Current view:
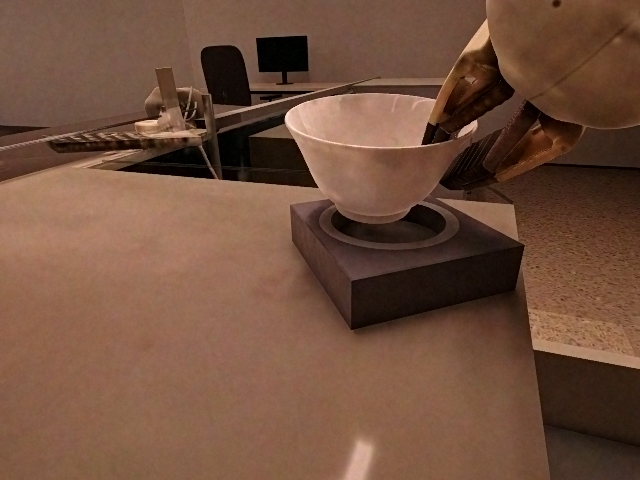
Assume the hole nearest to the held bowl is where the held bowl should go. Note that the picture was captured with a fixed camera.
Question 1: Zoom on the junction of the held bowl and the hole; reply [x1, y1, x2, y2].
[220, 10, 500, 290]
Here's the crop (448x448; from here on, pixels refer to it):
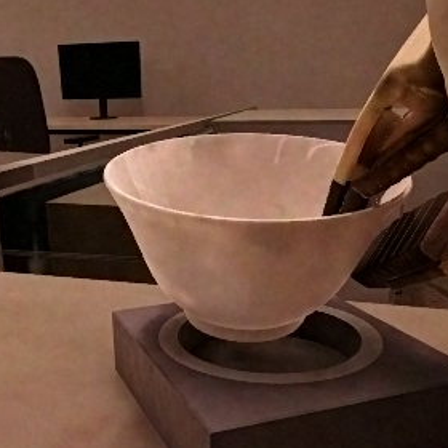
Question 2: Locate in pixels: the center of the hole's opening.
(267,334)
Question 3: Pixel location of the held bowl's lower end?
(243,312)
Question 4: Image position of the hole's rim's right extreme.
(361,337)
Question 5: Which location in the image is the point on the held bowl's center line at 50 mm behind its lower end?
(251,210)
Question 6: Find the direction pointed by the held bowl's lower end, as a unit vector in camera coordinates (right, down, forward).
[0.01, 0.84, 0.55]
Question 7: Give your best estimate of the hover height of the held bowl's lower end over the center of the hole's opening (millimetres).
6 mm
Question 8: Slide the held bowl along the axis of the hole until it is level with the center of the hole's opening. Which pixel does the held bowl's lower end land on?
(243,324)
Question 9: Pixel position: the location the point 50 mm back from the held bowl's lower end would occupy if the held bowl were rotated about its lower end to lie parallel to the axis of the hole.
(246,205)
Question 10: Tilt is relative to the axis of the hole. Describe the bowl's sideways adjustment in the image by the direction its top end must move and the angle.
Left, 2°
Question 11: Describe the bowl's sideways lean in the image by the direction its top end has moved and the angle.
Right, 2°
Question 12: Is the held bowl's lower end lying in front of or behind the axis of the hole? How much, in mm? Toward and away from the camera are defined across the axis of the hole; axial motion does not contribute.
Behind, 12 mm
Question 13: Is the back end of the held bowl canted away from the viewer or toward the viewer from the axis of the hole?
Toward
